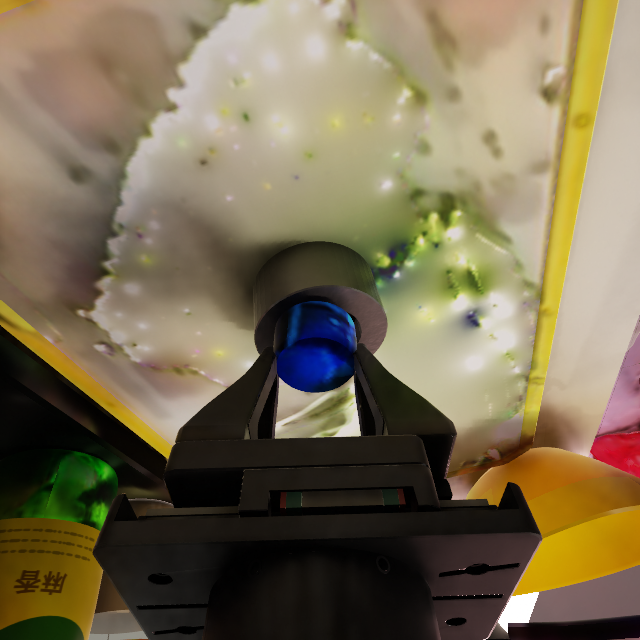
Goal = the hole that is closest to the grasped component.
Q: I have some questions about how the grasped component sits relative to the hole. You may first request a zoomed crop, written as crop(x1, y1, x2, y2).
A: crop(180, 240, 390, 450)
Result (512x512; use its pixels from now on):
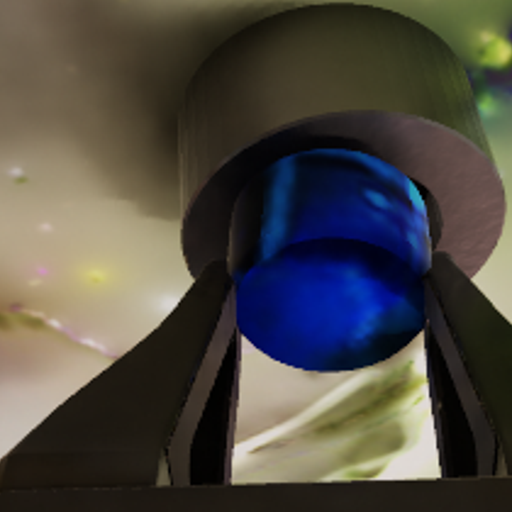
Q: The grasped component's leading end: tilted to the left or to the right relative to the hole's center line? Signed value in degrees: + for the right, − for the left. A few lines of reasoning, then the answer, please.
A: Leading end at [329, 226]
20 mm back along its center line: [330, 302]
If it were straight, that would be at [342, 309]
The difference has a component of 10.7 px to the left
At about 5.71 px/mm, that's 10.7 / 5.71 = 1.9 mm
Its tail end leans asin(1.9 / 20) = 5° that way, so its leading end points to the right
=> +5
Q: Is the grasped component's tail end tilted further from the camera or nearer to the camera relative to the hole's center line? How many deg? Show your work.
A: If it were straight, the grasped component would be seen about 48° from end-on
It's seen about 41° from end-on
Its tail end leans 48 - 41 = 7° nearer to the camera, so its leading end points further from the camera
=> Nearer, 7°
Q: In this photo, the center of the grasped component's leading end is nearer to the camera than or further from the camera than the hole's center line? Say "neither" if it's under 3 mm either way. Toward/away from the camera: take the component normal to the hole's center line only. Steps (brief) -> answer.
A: Leading end at [329, 226], hole at [346, 236]
Gap along the axis ≈ 5.7 mm
Pushed straight in, it lands at [325, 205]
Its miss has a component of 34.3 px nearer to the camera
Scale that way ≈ 3.46 px/mm
Offset = 34.3 / 3.46 = 9.9 mm
=> Nearer
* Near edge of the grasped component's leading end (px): [316, 149]
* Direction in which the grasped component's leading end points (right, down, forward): [-0.02, -0.64, 0.77]
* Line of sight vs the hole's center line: 48°
